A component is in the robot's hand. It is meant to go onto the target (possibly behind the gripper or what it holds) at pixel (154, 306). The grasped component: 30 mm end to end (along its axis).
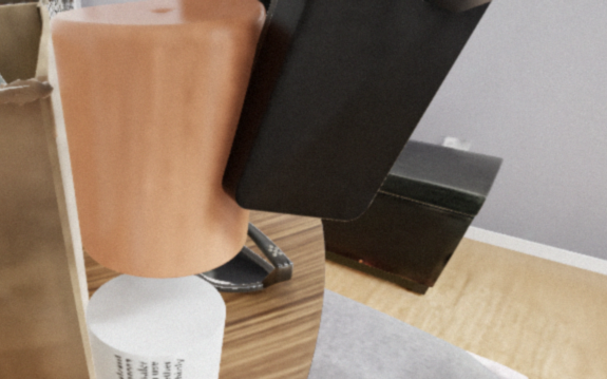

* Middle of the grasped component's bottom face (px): [162, 231]
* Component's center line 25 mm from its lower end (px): [162, 56]
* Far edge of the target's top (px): [154, 267]
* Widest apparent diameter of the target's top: 141 px
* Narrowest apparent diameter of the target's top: 87 px
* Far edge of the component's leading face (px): [161, 195]
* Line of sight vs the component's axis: 61°
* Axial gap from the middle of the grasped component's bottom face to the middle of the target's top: 15.3 mm
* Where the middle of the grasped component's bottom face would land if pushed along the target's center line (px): [163, 303]
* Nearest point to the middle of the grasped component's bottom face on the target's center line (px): [152, 234]

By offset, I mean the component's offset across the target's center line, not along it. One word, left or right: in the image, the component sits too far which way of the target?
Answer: right

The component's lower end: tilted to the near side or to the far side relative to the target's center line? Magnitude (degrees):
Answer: Far side, 1°

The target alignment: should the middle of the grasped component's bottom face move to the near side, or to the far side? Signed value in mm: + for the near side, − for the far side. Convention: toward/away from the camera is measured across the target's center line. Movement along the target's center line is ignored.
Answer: 0.9

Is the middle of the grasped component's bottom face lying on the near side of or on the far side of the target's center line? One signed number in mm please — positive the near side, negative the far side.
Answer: -0.9
